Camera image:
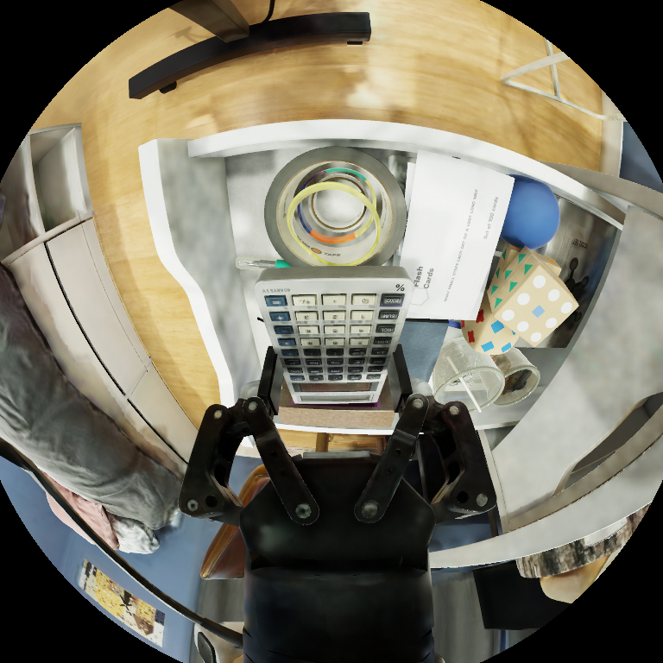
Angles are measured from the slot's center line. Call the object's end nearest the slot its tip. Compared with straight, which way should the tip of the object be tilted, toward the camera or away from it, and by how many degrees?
Toward the camera, 15°

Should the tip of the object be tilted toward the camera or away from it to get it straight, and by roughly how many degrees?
Toward the camera, 15°

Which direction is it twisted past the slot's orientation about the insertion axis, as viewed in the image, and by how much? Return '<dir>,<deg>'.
counterclockwise,3

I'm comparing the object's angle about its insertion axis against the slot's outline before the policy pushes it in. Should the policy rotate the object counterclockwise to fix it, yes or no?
No.
